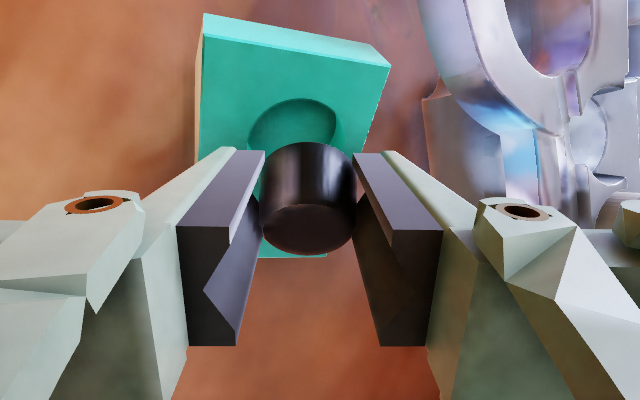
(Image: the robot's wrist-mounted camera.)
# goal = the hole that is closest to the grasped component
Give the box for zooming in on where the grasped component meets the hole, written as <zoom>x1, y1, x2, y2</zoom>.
<zoom>190, 60, 400, 270</zoom>
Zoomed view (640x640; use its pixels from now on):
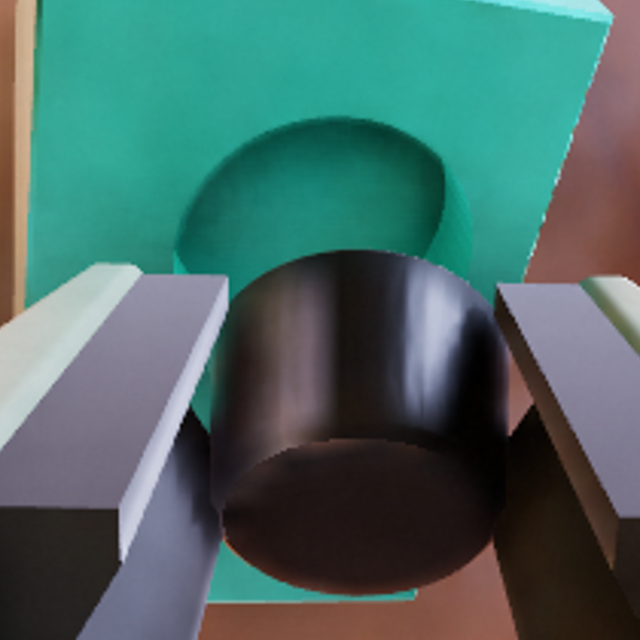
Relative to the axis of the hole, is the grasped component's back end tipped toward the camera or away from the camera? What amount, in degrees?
Away, 6 degrees
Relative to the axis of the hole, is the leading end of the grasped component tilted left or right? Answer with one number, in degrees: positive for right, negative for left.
14
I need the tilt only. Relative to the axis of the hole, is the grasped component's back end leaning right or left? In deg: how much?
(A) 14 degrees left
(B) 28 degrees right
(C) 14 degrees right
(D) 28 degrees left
A
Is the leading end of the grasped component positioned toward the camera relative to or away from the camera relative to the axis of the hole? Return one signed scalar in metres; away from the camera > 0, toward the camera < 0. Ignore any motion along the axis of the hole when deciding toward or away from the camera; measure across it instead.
0.0021
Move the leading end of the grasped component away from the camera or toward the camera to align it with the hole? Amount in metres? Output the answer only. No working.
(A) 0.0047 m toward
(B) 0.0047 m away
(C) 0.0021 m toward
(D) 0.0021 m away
C
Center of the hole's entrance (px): (327, 259)
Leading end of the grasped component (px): (360, 360)
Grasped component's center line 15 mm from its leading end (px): (359, 483)
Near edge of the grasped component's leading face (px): (317, 248)
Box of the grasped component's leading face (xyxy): [209, 245, 508, 454]
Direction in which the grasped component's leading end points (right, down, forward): [-0.02, -0.76, 0.65]
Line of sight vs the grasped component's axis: 46 degrees
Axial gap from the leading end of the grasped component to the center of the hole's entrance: 0.0156 m
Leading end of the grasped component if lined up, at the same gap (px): (355, 343)
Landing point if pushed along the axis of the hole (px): (331, 275)
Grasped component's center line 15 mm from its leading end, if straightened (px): (394, 461)
